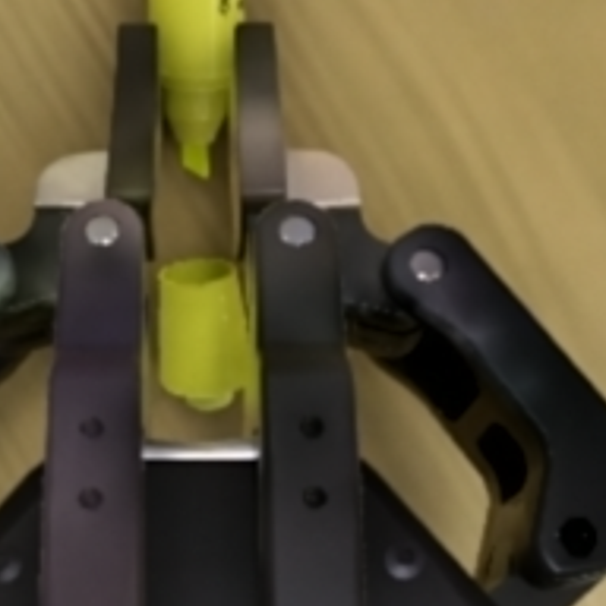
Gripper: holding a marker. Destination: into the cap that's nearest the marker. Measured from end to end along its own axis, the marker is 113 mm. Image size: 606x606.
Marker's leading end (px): (199,175)
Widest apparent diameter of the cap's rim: 68 px
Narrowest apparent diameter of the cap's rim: 23 px
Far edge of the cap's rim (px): (196,260)
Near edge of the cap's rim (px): (198,283)
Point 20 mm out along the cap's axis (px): (187,170)
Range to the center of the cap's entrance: 17.0 cm

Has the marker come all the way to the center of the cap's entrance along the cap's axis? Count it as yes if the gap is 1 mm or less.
No
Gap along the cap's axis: 18 mm
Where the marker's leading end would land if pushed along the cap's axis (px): (207,261)
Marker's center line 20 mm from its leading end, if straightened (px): (190,71)

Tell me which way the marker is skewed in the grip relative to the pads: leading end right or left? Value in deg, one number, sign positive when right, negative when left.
0

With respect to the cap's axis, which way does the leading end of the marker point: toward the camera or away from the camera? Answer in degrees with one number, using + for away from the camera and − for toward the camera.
12

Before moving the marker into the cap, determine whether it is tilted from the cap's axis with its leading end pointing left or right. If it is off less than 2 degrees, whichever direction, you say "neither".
Left

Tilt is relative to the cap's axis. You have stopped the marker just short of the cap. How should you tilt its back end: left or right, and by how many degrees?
Left, 5°

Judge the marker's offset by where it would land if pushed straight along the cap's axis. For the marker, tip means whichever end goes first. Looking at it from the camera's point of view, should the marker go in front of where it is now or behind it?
front

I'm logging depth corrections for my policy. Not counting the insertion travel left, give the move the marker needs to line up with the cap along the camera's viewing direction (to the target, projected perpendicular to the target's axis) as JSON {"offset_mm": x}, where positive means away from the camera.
{"offset_mm": -5}
